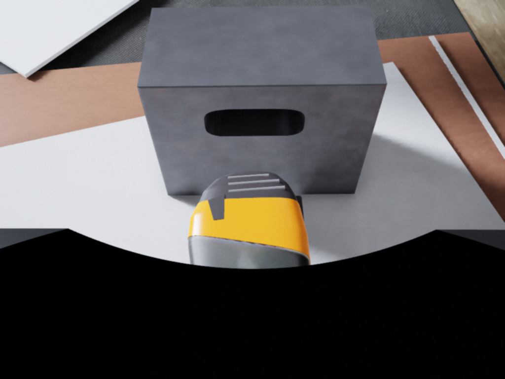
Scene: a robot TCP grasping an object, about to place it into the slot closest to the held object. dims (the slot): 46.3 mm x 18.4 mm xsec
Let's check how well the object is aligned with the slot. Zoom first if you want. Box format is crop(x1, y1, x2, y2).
crop(120, 20, 390, 290)
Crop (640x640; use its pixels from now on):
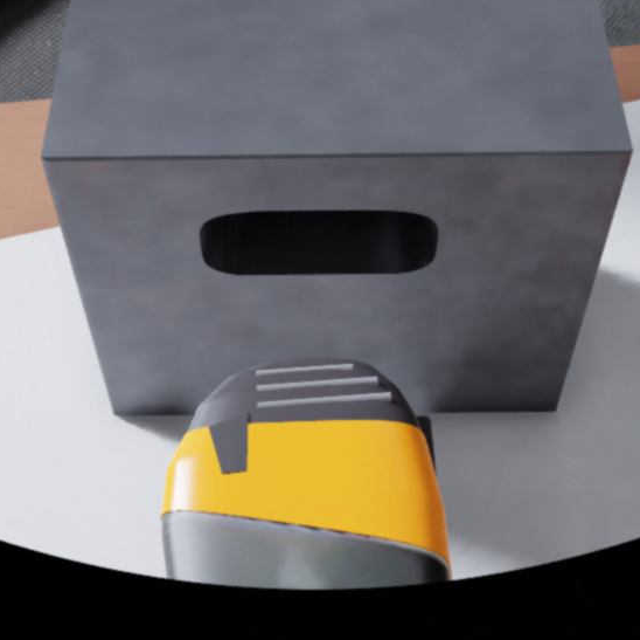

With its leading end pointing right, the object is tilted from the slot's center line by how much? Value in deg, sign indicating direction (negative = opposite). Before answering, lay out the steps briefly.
Leading end at (302, 378)
30 mm back along its center line: (304, 529)
If it were straight, that would be at (302, 531)
The difference has a component of 2.3 px right
At about 6.26 px/mm, that's 2.3 / 6.26 = 0.4 mm
Its rear end leans asin(0.4 / 30) = 1° that way, so its leading end points left
So: -1

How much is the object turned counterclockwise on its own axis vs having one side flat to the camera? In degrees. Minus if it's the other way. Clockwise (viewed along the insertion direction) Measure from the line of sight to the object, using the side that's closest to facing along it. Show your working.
Across its leading end, its midline runs from (235, 385) to (370, 371)
Square to the camera, that would run from (234, 379) to (370, 377)
So it's rolled about 9° counterclockwise
So: 9

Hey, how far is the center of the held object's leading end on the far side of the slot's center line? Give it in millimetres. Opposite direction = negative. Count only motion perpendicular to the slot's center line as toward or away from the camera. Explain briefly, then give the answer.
Leading end at (302, 378), slot at (318, 243)
Gap along the axis ≈ 35.1 mm
Pushed straight in, it lands at (303, 229)
Its miss has a component of 13.9 px towards the camera
Scale that way ≈ 3.53 px/mm
Offset = 13.9 / 3.53 = 3.9 mm
So: -3.9

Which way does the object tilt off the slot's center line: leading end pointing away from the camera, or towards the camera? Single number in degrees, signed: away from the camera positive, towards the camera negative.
1

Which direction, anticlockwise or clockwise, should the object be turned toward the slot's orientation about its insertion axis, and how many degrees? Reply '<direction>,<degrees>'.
clockwise,8

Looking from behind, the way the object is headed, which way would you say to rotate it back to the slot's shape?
Clockwise.

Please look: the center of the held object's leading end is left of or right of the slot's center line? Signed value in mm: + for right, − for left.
-3.1

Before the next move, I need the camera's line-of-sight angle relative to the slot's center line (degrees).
48

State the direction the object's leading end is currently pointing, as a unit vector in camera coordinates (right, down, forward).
[-0.02, -0.81, 0.58]

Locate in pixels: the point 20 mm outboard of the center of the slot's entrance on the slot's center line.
(319, 324)

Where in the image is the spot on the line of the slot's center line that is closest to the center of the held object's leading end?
(320, 391)
